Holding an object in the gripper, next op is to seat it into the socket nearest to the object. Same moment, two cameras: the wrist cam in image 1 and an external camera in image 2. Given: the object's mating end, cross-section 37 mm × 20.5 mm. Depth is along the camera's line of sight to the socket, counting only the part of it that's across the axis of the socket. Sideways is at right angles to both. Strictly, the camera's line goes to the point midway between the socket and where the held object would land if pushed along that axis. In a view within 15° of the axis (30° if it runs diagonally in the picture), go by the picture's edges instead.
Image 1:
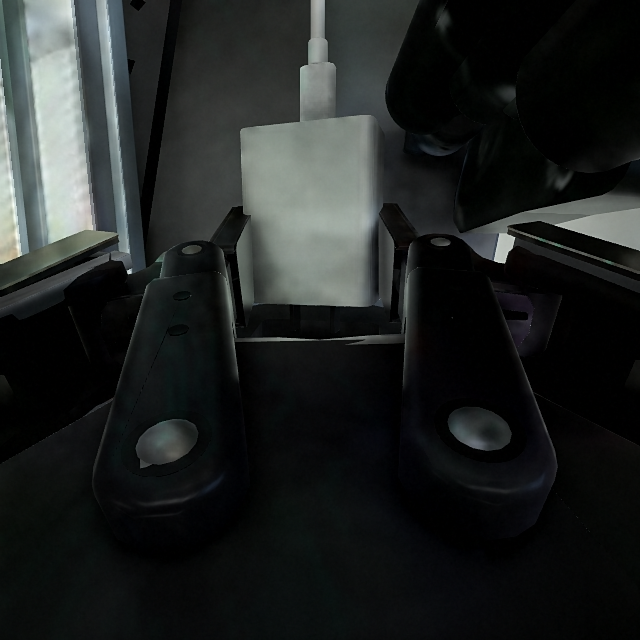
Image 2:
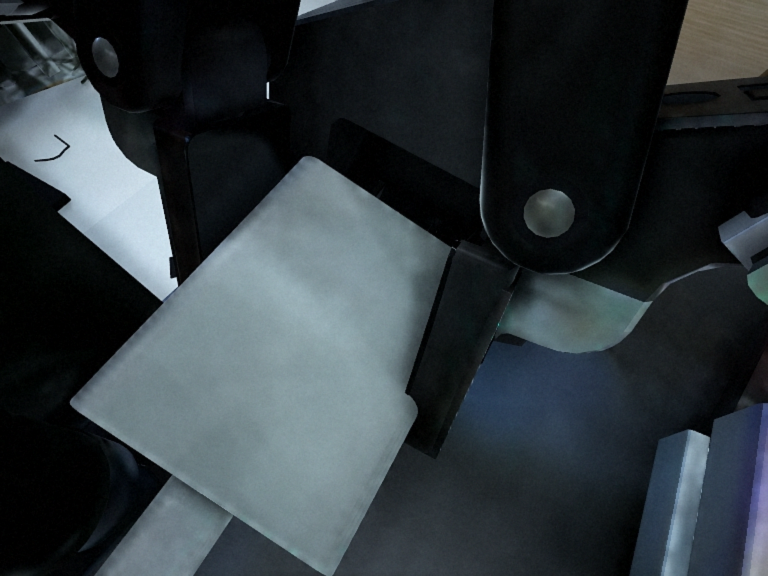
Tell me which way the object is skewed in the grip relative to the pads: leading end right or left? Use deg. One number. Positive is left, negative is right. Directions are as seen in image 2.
-0.5
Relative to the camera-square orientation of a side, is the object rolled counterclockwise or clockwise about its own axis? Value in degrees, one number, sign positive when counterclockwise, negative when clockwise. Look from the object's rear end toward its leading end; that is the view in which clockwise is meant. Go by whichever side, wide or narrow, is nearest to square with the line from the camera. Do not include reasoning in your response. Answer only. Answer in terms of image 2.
3.9
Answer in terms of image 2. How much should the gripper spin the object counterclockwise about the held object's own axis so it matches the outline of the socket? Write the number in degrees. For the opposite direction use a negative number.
9.7
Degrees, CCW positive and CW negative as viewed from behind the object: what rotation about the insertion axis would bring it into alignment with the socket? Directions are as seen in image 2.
9.7°
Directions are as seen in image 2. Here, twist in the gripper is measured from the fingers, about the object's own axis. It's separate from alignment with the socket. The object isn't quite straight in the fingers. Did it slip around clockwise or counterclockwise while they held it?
It slipped around clockwise, 18.1 degrees.
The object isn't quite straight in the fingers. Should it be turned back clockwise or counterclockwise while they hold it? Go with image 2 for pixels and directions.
It should be turned back counterclockwise, 18.1 degrees.
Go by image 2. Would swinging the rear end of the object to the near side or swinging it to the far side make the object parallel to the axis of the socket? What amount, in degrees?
10.7° to the near side
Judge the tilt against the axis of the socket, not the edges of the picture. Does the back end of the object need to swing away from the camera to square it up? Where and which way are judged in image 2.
No
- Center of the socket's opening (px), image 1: (316, 333)
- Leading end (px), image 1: (315, 330)
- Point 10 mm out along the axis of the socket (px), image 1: (315, 302)
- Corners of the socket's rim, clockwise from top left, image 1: (264, 318), (379, 323), (379, 352), (244, 345)
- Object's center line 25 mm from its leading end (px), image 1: (314, 246)
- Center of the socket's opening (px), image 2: (407, 206)
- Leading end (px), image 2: (407, 208)
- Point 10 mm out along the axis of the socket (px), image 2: (382, 234)
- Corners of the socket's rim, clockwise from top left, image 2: (332, 111), (522, 211), (474, 289), (320, 201)
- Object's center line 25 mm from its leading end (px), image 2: (335, 309)
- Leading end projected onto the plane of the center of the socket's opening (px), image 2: (409, 205)
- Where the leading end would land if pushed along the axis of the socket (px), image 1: (315, 333)
